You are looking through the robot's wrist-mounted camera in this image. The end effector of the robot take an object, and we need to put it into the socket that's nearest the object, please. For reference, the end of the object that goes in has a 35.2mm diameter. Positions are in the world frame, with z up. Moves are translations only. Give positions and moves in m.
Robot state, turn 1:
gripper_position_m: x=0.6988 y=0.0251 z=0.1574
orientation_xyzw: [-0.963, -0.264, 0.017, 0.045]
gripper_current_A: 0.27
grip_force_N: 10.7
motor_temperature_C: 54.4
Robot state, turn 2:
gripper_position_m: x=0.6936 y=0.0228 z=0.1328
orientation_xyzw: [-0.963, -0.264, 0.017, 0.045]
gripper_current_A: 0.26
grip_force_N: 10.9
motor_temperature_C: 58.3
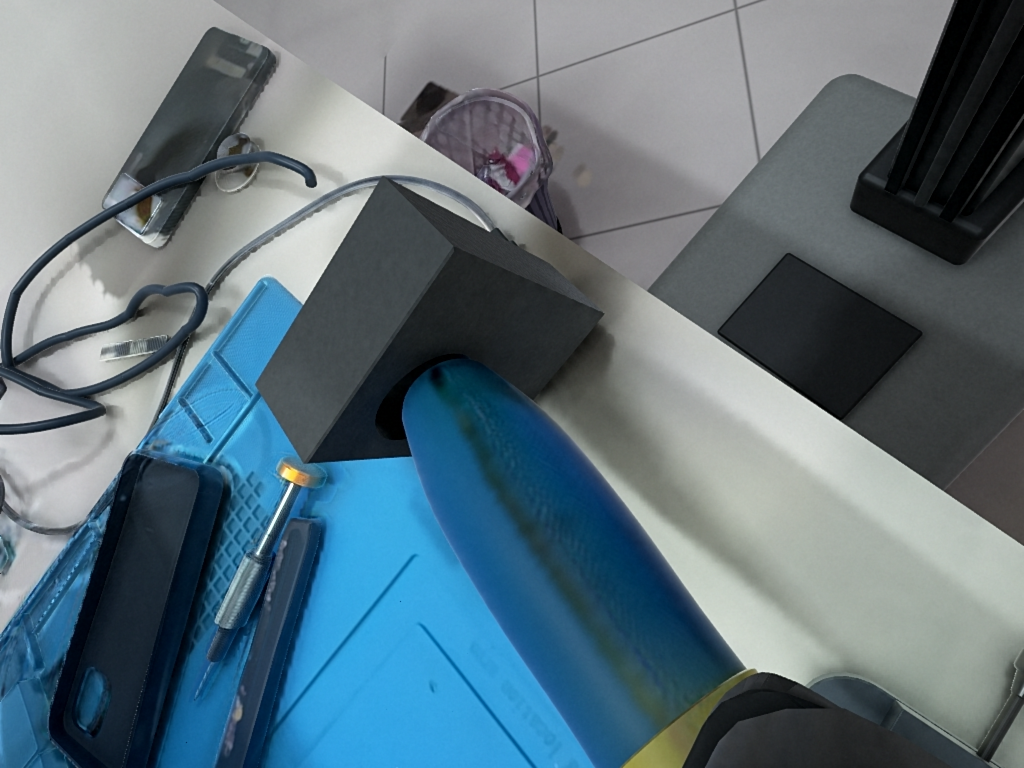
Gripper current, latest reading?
0.26 A

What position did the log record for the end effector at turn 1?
x=0.6988 y=0.0251 z=0.1574

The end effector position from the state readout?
x=0.6936 y=0.0228 z=0.1328
